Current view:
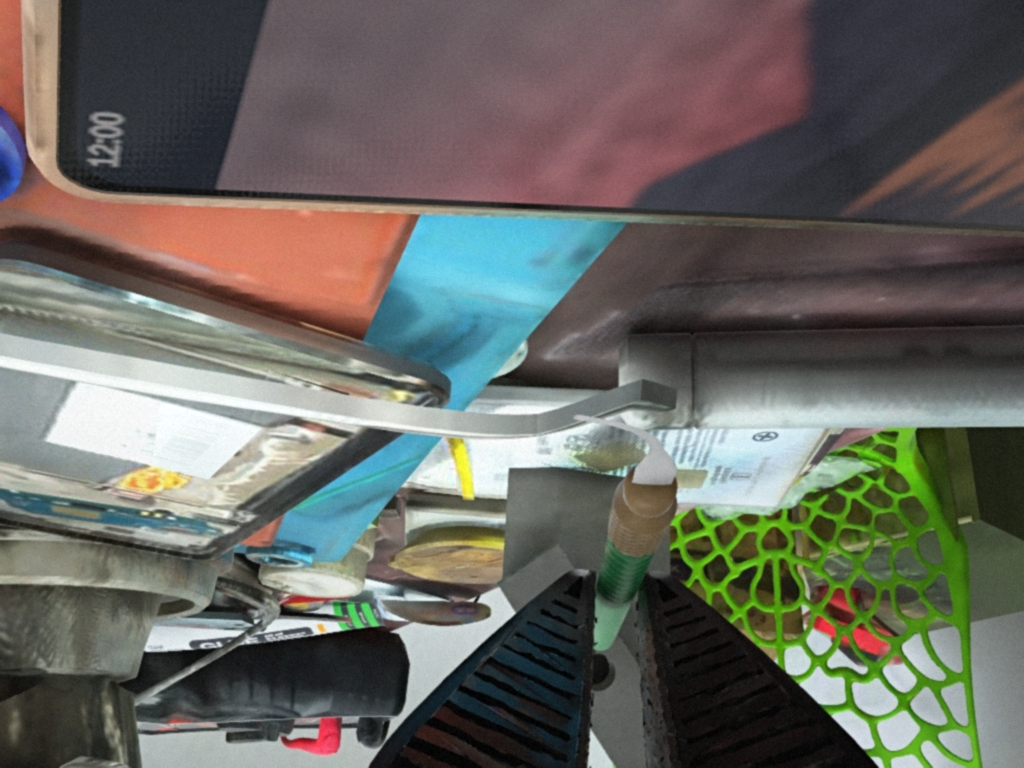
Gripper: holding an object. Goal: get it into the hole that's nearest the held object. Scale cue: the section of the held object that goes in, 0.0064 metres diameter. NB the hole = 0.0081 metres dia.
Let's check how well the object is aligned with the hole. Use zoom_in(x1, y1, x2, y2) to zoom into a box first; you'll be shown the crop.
zoom_in(510, 560, 680, 730)
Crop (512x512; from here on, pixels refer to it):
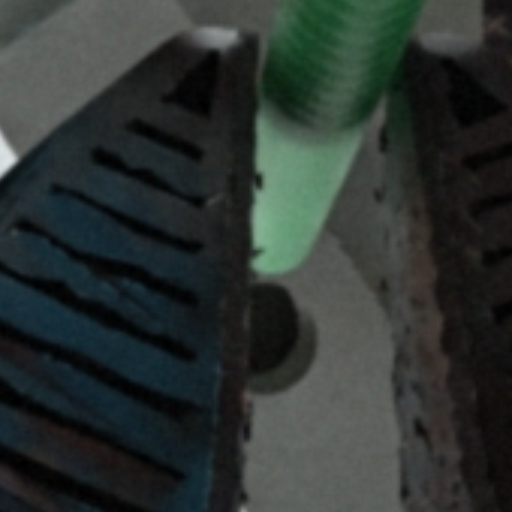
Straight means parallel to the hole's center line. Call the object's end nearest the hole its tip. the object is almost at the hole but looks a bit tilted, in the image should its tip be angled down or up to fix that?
its tip should be angled up.
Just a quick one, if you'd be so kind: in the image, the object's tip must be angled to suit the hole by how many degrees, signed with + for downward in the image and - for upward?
-7°
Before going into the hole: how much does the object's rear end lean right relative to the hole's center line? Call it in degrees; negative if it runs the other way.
-1
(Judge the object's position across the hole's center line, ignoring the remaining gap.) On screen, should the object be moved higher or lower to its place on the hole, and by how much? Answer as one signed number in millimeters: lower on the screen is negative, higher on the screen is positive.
-8.0 mm
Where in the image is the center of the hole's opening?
(263, 338)
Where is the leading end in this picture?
(271, 230)
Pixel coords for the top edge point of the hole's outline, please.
(262, 282)
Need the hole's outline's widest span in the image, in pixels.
112
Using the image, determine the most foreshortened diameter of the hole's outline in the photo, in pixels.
108
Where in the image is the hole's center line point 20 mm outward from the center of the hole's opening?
(278, 353)
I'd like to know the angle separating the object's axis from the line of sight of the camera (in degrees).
7
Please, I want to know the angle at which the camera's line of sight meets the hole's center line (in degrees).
4
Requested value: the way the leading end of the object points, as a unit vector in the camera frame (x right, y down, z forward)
[0.04, 0.35, 0.93]
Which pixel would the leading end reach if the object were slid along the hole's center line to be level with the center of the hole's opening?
(268, 229)
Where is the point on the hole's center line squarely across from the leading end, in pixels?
(266, 342)
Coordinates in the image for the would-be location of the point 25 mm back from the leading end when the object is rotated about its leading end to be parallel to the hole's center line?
(292, 236)
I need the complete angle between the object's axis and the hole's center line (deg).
8
